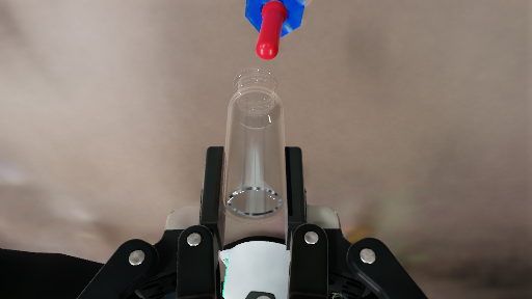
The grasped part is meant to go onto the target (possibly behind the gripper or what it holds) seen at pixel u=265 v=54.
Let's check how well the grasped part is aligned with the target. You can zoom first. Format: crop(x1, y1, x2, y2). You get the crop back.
crop(200, 10, 320, 130)
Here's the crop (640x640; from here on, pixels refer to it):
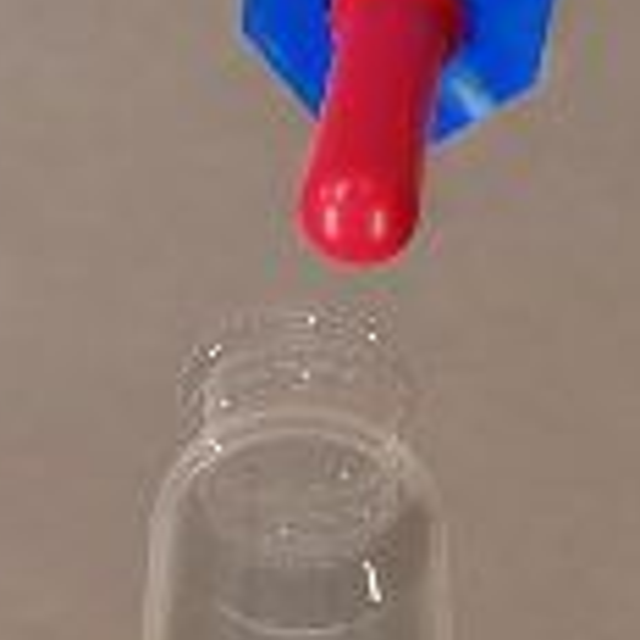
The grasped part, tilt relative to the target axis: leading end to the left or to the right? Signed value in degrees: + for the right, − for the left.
-8
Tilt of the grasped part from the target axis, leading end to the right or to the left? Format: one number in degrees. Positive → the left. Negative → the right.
8
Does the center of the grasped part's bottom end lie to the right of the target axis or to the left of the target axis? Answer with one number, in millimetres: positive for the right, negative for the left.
-2.0
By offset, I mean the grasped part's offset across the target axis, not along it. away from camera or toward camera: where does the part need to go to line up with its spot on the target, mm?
toward camera, 3.3 mm
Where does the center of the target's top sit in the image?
(352, 236)
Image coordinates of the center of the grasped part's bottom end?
(299, 393)
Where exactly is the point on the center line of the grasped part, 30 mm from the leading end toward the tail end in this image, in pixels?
(297, 624)
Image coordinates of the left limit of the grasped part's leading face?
(180, 377)
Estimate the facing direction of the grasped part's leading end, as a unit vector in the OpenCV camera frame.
[-0.01, -0.78, 0.62]
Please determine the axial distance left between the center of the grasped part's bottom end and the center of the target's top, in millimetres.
21.3 mm
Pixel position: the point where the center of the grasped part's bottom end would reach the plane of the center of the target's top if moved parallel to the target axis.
(329, 258)
